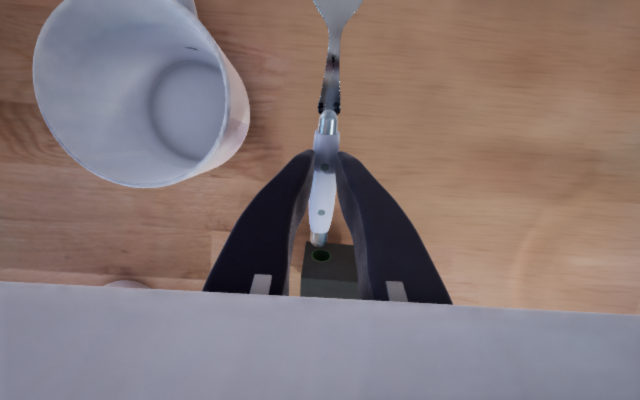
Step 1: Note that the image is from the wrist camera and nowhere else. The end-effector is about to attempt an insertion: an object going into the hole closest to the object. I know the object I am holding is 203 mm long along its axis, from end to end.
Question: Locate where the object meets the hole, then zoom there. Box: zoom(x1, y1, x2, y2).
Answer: zoom(260, 170, 360, 270)
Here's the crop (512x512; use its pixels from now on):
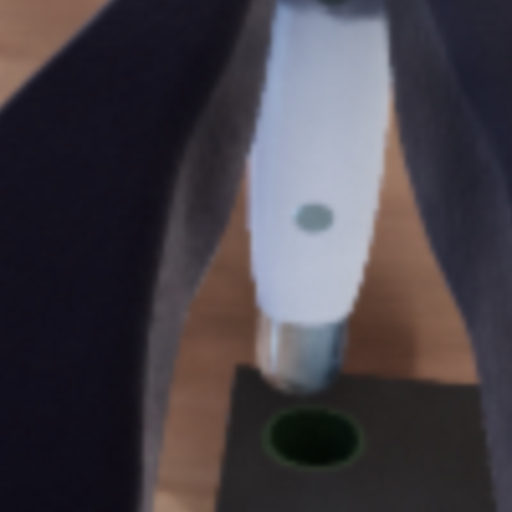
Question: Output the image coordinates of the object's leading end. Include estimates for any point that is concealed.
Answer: (298, 386)
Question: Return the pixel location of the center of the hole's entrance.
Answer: (313, 438)
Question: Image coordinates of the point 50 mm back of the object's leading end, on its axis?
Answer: (319, 113)
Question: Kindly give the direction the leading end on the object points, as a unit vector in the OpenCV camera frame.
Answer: [-0.06, 0.79, 0.60]
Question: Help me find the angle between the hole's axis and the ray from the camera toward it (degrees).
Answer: 41°
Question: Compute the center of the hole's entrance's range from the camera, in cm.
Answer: 20.5 cm
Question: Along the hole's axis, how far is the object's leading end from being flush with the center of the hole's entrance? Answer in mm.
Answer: 11.1 mm
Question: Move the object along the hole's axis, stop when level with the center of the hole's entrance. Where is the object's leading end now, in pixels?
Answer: (294, 436)
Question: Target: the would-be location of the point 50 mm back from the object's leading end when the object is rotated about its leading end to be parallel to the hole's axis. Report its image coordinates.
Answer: (320, 111)
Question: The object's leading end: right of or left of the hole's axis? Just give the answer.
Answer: Left
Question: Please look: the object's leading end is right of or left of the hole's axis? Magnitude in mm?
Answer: Left, 3.0 mm
